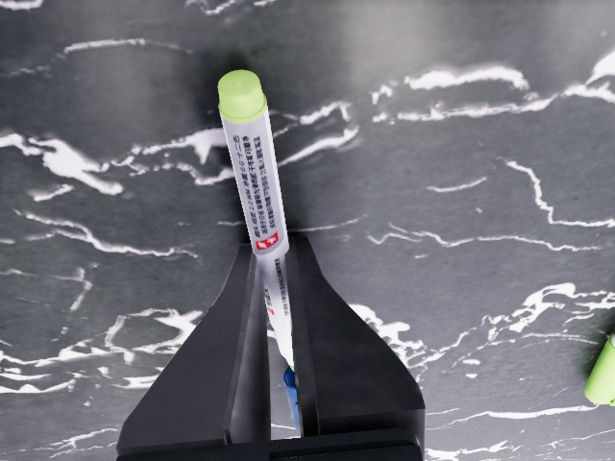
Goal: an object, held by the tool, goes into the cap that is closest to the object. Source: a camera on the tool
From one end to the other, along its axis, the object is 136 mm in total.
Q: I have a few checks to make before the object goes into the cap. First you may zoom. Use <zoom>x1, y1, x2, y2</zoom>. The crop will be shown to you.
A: <zoom>250, 320, 350, 420</zoom>
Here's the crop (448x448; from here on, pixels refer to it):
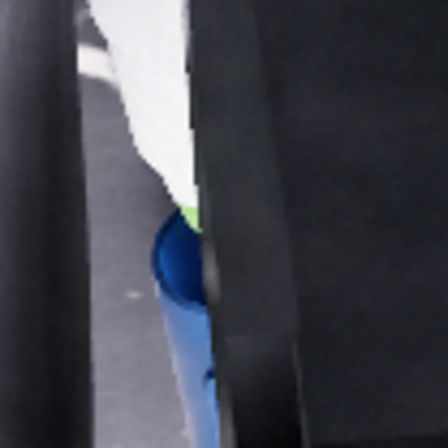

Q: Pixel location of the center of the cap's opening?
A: (217, 253)

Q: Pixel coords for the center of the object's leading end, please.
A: (203, 226)

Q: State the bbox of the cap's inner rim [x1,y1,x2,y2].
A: [159, 202, 273, 306]

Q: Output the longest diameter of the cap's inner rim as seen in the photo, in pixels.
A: 115

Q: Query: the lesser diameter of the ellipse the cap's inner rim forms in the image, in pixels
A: 103

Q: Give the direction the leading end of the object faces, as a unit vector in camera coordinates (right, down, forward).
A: [0.08, 0.61, 0.79]

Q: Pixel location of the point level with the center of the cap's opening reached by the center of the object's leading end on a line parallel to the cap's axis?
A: (203, 227)

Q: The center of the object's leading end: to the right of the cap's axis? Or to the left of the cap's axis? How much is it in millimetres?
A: 0.6 mm left

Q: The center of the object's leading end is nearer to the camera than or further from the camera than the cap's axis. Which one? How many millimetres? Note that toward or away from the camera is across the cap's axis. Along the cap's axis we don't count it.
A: 2.5 mm further

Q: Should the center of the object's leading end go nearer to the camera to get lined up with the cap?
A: yes

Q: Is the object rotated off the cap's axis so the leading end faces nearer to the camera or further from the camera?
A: further

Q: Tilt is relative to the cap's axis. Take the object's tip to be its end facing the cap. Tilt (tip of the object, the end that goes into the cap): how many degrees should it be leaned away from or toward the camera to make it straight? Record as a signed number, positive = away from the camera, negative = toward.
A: -2°
